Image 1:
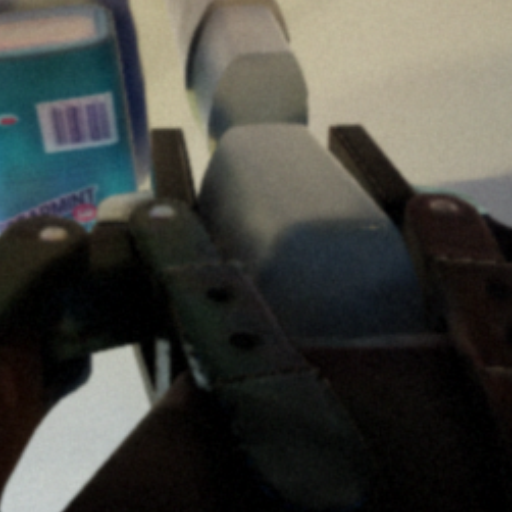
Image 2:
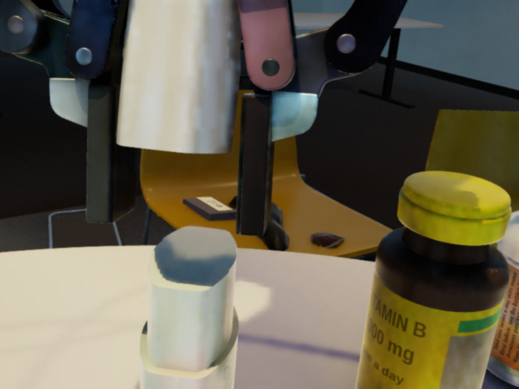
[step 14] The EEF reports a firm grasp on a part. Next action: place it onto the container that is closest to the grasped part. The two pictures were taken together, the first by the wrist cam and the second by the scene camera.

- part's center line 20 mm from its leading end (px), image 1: [289, 279]
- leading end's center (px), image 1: [263, 228]
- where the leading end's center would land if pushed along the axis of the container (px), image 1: [234, 135]
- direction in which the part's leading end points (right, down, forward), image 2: [-0.11, 0.99, 0.11]
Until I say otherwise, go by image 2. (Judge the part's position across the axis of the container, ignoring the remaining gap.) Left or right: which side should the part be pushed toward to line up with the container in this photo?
right
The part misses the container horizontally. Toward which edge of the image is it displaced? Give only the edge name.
left
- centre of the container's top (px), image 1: [258, 124]
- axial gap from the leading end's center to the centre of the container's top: 33.4 mm
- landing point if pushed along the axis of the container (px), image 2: [173, 256]
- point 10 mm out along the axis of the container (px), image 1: [267, 149]
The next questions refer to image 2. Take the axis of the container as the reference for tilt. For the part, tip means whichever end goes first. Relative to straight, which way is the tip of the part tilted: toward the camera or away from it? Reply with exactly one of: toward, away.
toward
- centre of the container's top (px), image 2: [194, 254]
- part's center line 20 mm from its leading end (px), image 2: [183, 72]
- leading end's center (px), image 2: [176, 147]
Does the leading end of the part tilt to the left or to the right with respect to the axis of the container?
left
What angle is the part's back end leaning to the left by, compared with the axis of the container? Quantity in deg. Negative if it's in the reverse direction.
-4
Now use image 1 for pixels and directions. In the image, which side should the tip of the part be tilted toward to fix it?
Right
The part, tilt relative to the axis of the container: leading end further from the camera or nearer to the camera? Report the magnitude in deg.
15 deg further
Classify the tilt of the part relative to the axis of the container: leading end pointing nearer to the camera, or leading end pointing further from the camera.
further
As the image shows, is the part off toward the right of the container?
No
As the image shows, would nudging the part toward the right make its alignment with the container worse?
No
